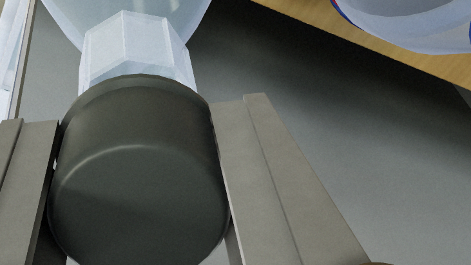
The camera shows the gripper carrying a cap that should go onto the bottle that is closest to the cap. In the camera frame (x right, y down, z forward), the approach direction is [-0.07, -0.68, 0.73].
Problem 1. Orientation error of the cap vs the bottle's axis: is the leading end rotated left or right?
Right

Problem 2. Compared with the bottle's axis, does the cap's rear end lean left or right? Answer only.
Left

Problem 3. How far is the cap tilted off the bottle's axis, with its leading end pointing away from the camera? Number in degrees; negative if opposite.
12.0

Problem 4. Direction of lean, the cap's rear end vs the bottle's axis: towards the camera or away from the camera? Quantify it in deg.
12.0° towards

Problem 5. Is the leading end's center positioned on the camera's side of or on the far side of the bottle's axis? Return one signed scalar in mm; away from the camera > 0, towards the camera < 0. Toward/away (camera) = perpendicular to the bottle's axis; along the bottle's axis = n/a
-4.2
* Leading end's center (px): (140, 151)
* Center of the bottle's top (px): (137, 106)
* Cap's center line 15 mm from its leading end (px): (139, 188)
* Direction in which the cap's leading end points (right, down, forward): [-0.02, -0.51, 0.86]
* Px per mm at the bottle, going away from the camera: 3.1
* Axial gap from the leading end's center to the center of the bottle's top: 22.1 mm
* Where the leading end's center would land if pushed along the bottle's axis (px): (136, 93)
